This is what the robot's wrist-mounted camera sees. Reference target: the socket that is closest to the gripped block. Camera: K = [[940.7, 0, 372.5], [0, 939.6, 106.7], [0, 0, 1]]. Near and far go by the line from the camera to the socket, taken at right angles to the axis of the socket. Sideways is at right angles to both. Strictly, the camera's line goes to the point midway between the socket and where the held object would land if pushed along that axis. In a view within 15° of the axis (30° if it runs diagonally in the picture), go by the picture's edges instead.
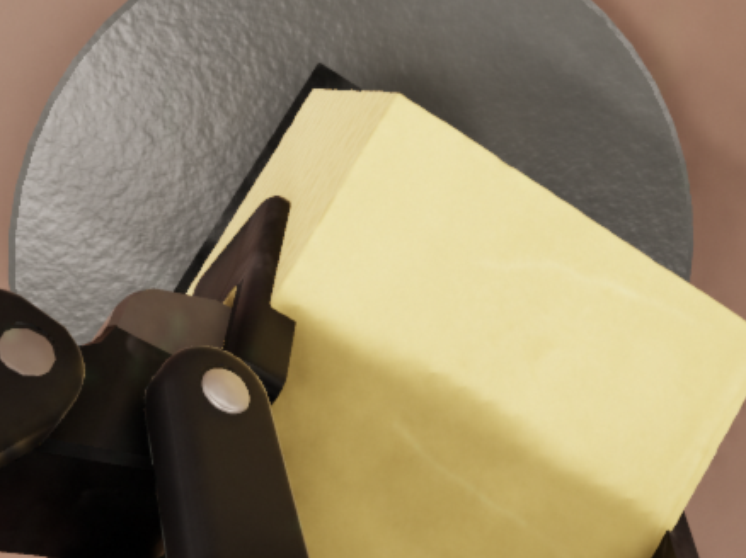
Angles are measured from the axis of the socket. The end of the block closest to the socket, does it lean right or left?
It leans left.
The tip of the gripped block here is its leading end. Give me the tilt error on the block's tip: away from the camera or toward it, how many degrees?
Away from the camera, 3.4°
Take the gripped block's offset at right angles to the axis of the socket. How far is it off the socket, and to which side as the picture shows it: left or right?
3.4 mm to the left
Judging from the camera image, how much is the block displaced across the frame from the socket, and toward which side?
3.4 mm toward the left
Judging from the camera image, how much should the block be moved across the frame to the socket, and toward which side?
3.4 mm toward the right
